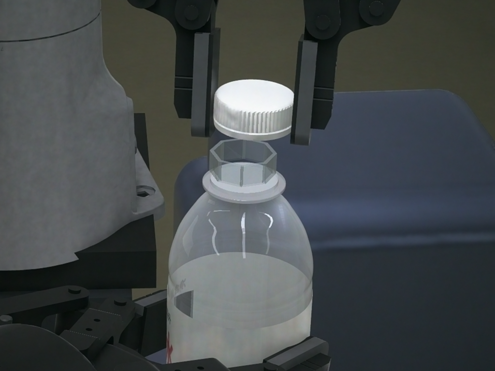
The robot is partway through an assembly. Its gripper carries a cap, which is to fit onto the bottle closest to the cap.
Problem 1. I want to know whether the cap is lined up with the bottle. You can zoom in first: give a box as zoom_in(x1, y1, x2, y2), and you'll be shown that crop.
zoom_in(160, 30, 330, 200)
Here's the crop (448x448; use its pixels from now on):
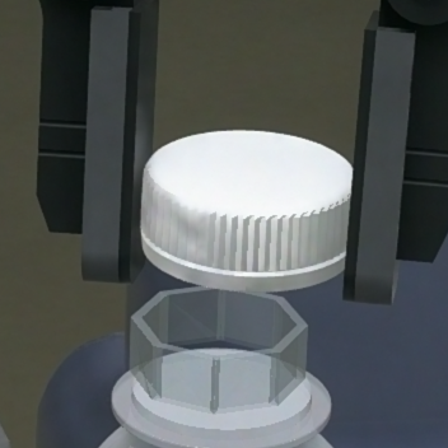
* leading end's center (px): (247, 249)
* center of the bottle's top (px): (218, 321)
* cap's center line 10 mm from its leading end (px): (250, 182)
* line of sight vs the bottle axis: 64°

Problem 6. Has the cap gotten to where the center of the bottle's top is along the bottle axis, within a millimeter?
no
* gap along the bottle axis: 10.3 mm
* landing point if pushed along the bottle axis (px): (244, 316)

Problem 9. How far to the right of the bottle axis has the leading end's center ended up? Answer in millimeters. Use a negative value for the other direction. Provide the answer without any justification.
3.6

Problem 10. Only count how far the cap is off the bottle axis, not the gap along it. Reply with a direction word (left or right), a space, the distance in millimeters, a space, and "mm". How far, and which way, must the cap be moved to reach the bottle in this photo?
left 3.6 mm

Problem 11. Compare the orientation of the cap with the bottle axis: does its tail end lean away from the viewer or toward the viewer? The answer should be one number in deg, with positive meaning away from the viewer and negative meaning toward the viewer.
1

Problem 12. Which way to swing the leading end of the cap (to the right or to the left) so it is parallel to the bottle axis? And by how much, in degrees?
right, 1°

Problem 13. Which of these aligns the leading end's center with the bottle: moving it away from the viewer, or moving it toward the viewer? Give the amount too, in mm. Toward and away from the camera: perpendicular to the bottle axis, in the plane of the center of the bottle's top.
toward, 2.0 mm

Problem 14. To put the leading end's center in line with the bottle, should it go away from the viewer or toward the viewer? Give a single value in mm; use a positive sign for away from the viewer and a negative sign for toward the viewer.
-2.0
